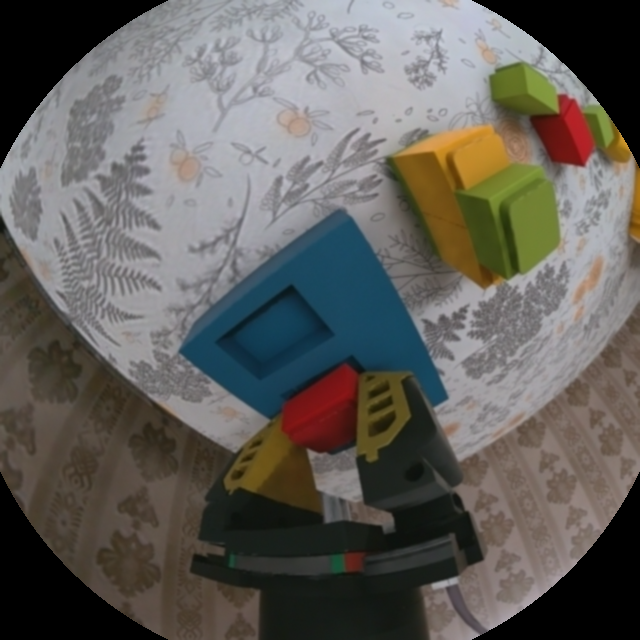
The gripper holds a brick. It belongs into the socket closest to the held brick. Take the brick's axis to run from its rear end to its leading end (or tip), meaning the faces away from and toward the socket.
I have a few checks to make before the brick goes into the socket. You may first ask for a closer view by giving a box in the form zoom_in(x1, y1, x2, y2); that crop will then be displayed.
zoom_in(230, 300, 400, 470)
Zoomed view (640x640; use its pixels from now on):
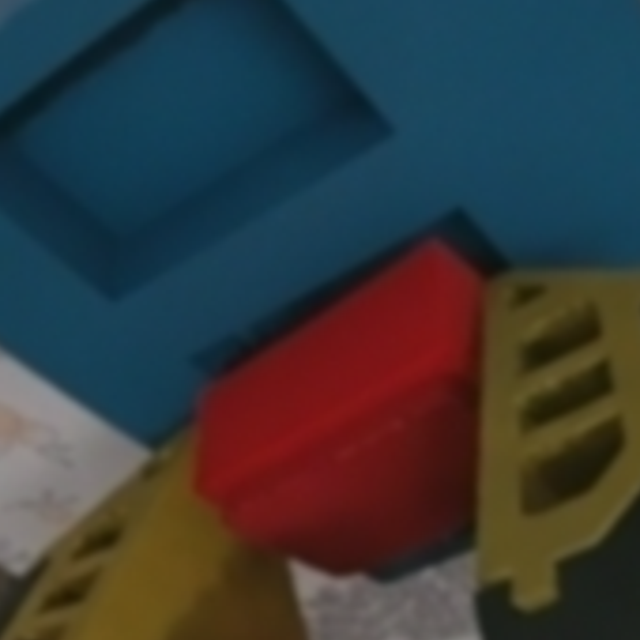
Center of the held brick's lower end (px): (379, 373)
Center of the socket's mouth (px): (377, 345)
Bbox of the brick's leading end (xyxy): [199, 237, 563, 473]
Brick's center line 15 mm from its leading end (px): (384, 451)
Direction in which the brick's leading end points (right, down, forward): [-0.02, -0.52, 0.85]
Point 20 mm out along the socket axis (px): (395, 448)
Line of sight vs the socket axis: 50°
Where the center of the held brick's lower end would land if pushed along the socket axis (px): (375, 346)
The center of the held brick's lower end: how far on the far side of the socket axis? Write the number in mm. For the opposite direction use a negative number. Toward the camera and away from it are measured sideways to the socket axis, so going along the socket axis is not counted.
+0.1
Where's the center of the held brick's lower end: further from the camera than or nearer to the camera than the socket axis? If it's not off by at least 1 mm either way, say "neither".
neither
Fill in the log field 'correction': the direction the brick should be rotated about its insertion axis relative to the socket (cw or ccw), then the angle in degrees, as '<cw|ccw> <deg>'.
cw 8
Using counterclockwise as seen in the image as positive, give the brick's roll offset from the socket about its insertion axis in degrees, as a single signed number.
8
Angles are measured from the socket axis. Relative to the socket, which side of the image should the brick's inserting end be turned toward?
Left
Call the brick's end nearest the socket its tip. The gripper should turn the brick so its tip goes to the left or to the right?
So the tip goes to the left.
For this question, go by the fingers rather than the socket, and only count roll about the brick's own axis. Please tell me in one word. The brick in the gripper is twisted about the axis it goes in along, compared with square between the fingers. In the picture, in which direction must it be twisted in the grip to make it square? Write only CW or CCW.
CW
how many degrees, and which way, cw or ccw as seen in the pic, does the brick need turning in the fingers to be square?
8° cw
